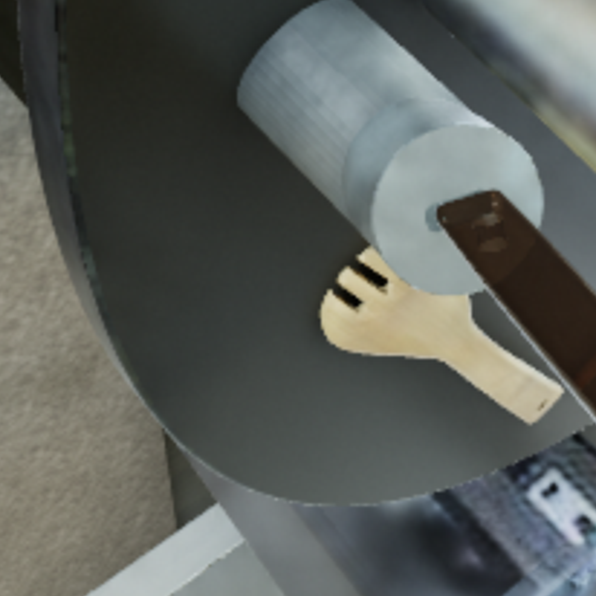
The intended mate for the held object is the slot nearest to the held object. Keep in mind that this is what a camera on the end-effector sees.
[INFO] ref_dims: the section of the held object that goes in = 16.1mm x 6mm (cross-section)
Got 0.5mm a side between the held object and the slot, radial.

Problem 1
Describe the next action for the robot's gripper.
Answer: Swing the held object's rear end 2 degrees to the right and 2 degrees toward the top of the picture, pivoting on its leading end. Move the held object 0.002 m to the right and 0.004 m toward the bottom of the picture. Then push it straight in.
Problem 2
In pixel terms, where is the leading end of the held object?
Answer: (467,205)
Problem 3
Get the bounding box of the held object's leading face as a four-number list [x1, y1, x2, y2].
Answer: [434, 187, 499, 224]
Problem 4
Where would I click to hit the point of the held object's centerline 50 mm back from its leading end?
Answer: (533,282)
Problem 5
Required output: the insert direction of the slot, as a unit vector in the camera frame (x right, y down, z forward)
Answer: [-0.31, -0.20, 0.93]
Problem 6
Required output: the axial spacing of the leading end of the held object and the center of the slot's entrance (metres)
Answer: 0.012 m
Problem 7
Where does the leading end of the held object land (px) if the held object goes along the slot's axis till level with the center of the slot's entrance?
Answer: (452,193)
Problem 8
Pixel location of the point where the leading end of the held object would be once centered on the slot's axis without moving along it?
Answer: (474,224)
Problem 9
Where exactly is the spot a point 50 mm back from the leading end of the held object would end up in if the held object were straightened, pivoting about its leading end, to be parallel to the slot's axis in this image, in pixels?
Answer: (544,271)
